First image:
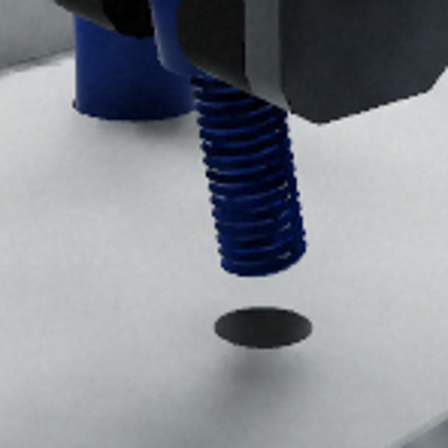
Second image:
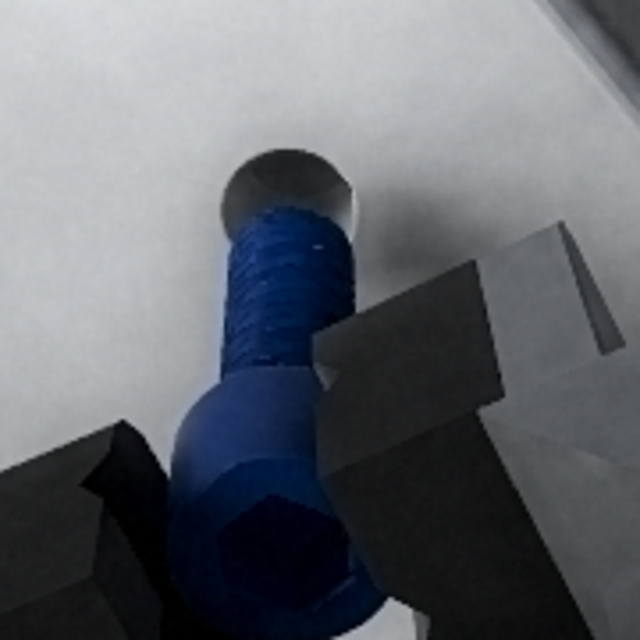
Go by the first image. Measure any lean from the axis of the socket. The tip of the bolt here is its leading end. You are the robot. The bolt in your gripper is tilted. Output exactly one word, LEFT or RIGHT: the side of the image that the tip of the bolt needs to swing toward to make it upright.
LEFT

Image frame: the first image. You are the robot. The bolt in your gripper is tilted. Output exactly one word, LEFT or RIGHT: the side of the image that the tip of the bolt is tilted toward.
RIGHT

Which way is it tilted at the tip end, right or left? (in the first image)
right

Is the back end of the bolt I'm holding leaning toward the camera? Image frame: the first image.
Yes.
